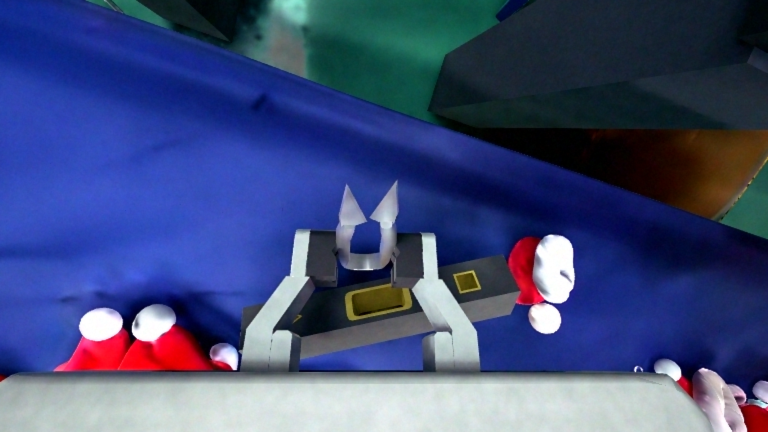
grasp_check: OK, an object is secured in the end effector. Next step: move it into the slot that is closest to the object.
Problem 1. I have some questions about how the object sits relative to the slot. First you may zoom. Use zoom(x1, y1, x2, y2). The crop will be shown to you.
zoom(230, 100, 540, 410)
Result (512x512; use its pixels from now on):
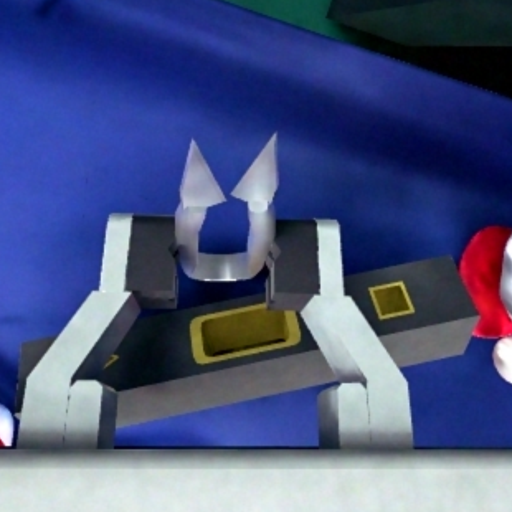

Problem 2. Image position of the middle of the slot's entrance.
(244, 330)

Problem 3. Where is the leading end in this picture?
(221, 268)

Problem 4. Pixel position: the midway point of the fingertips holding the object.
(224, 219)

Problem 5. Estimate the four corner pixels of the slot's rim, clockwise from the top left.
(199, 321), (282, 303), (291, 340), (204, 358)

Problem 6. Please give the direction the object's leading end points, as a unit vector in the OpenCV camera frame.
[-0.08, 0.31, 0.95]

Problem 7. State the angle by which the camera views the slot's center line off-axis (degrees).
26.4

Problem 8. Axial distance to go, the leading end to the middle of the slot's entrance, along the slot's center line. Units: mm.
15.9 mm

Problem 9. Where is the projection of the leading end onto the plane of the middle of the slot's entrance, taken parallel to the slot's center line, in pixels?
(227, 294)

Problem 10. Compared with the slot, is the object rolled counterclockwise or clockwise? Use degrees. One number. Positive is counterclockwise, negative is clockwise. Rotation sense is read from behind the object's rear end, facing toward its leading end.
-9.4

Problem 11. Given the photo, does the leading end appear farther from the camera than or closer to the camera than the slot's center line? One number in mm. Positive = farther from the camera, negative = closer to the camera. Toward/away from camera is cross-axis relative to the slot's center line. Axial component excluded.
13.7

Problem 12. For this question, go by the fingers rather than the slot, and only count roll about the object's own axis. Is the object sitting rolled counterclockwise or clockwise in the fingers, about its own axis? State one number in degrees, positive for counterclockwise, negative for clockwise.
1.6

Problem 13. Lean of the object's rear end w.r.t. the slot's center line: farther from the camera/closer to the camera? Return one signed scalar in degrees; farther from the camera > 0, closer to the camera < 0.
-23.5

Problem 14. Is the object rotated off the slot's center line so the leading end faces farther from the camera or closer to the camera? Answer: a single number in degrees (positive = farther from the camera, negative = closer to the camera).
23.5

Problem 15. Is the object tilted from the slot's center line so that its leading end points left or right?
Left

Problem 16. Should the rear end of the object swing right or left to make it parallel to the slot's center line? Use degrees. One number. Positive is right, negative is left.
-3.8

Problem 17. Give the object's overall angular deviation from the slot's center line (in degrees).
23.8

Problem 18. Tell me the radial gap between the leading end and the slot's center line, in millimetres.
13.9
